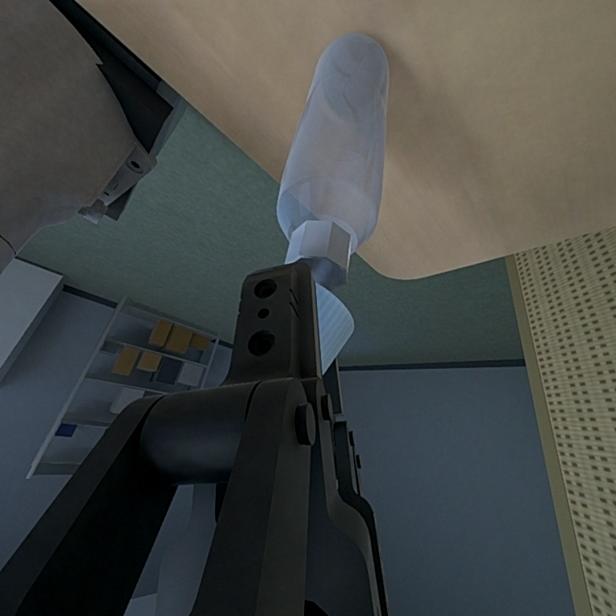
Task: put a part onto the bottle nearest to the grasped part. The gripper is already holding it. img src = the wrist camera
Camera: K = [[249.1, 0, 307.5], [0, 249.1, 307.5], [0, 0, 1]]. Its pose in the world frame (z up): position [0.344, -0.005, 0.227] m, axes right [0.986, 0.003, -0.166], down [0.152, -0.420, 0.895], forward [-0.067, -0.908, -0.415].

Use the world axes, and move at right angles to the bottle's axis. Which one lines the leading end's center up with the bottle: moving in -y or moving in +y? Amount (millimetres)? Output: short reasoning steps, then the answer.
Move right ≈ -2.4 mm, along [1.00, -0.05, 0.00]
Move away from the camera ≈ 6.4 mm, along [-0.05, -1.00, 0.00]
y: -2.4 × -0.05 + 6.4 × -1.0 = -6.3 mm
So: -y, 6.3 mm

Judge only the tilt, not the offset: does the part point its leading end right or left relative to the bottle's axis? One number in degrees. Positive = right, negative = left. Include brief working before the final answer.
Leading end at (316, 305)
10 mm back along its center line: (301, 325)
If it were straight, that would be at (312, 329)
The difference has a component of 11.3 px left
At about 2.71 px/mm, that's 11.3 / 2.71 = 4.2 mm
Its tail end leans asin(4.2 / 10) = 25° that way, so its leading end points right
So: 25

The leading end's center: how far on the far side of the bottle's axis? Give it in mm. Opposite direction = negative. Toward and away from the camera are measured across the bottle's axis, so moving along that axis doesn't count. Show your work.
Leading end at (316, 305), bottle at (315, 275)
Gap along the axis ≈ 17.4 mm
Pushed straight on, it lands at (322, 267)
Its miss has a component of 8.3 px towards the camera
Scale that way ≈ 1.3 px/mm
Offset = 8.3 / 1.3 = 6.4 mm
So: -6.4

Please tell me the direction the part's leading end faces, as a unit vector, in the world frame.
[0.42, 0.00, -0.91]

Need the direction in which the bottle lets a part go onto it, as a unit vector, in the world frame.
[0.00, 0.00, -1.00]

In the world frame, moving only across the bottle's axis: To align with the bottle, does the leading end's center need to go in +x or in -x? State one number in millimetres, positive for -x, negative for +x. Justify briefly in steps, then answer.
Move right ≈ -2.4 mm, along [1.00, -0.05, 0.00]
Move away from the camera ≈ 6.4 mm, along [-0.05, -1.00, 0.00]
x: -2.4 × 1.0 + 6.4 × -0.05 = -2.7 mm
So: 2.7
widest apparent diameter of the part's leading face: 90 px
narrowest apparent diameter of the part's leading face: 34 px
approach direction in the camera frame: [0.17, -0.89, 0.41]
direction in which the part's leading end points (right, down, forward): [0.56, -0.75, 0.35]
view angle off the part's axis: 68°
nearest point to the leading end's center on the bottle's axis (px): (309, 310)
